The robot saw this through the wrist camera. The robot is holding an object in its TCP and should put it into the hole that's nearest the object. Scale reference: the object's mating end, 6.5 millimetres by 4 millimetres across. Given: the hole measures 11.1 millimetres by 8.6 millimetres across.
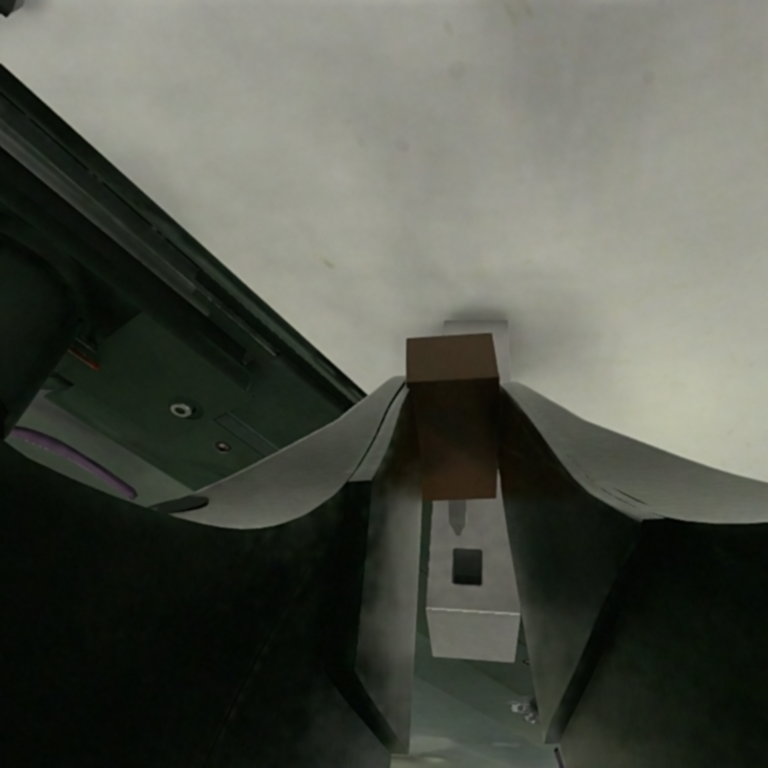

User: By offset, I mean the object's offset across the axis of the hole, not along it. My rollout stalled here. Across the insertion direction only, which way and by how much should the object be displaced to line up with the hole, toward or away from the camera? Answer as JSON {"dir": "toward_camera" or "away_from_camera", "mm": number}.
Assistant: {"dir": "away_from_camera", "mm": 5.8}
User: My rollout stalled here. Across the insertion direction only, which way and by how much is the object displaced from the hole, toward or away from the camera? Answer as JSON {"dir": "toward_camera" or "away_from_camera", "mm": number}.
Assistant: {"dir": "toward_camera", "mm": 5.8}
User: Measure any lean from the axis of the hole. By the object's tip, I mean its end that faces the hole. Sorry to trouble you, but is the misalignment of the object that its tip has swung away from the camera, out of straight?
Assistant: No
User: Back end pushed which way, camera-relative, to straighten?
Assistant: Toward the camera.
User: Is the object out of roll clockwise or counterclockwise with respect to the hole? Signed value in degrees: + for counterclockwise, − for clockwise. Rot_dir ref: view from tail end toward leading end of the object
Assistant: 5
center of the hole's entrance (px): (467, 566)
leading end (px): (458, 529)
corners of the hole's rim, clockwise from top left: (452, 547), (482, 549), (482, 585), (451, 584)
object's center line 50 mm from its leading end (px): (451, 374)
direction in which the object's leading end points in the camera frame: [0.11, 0.75, 0.66]
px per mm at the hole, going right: 3.5
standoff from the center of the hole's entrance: 31.3 mm
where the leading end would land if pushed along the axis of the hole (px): (460, 585)
